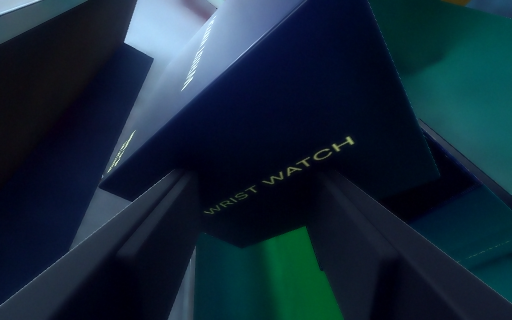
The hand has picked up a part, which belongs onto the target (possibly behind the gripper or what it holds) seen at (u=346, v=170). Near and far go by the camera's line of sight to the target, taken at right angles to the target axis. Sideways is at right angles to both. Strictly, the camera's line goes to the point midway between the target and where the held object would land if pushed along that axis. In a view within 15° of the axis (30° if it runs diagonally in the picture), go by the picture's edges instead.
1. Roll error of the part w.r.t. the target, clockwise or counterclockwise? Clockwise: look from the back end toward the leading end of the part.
Clockwise
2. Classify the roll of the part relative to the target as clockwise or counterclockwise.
Clockwise
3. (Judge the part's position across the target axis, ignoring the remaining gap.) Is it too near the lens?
No
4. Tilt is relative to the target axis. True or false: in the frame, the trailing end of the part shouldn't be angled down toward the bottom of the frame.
False
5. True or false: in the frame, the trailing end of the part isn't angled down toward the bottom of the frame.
True
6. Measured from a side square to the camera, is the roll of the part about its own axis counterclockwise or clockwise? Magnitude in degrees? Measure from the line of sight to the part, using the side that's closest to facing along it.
Clockwise, 22°
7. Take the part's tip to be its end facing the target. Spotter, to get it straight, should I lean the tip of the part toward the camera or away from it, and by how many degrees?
Toward the camera, 3°
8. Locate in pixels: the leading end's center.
(303, 147)
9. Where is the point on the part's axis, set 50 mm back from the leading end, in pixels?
(242, 86)
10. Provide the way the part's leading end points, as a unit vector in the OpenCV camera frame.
[0.65, 0.51, 0.56]
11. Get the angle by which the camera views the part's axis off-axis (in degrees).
49°
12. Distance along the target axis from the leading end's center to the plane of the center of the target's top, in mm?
34.5 mm
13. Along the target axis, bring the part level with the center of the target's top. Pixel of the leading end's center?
(340, 166)
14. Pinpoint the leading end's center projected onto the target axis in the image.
(308, 151)
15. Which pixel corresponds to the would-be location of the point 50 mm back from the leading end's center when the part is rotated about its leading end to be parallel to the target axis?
(227, 107)
